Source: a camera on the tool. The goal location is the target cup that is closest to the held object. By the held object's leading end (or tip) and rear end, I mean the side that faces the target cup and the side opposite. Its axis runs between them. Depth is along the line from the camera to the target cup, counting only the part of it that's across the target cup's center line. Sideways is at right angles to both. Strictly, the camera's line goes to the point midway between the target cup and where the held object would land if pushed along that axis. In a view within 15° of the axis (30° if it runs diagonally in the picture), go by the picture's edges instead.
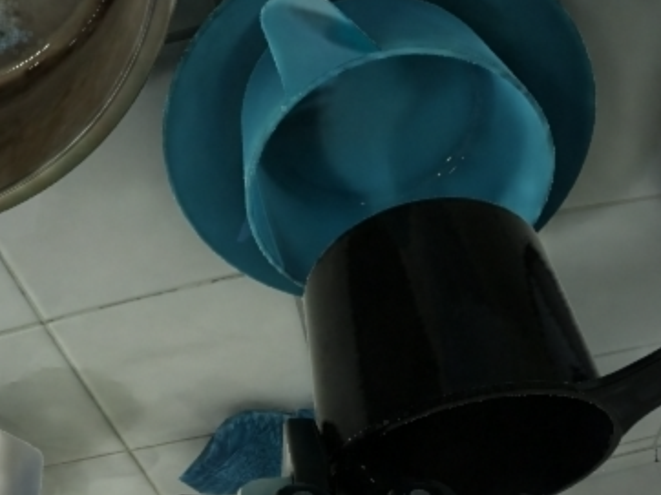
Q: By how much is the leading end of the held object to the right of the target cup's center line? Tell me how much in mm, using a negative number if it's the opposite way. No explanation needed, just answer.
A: -4.2
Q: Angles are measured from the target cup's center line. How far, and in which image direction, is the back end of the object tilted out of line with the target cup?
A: 2.7° to the left
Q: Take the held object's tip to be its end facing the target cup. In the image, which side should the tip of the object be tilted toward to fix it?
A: Left
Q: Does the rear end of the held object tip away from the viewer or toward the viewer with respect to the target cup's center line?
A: Away
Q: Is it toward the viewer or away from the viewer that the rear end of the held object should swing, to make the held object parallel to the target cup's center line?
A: Toward
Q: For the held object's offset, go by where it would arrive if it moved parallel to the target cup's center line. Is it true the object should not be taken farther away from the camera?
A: Yes
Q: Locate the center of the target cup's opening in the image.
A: (407, 193)
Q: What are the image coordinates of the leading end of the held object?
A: (424, 279)
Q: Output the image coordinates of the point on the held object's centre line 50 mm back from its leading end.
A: (465, 434)
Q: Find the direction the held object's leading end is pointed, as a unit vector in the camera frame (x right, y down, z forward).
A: [-0.08, -0.86, 0.51]
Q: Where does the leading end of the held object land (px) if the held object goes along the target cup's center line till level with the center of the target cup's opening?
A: (406, 230)
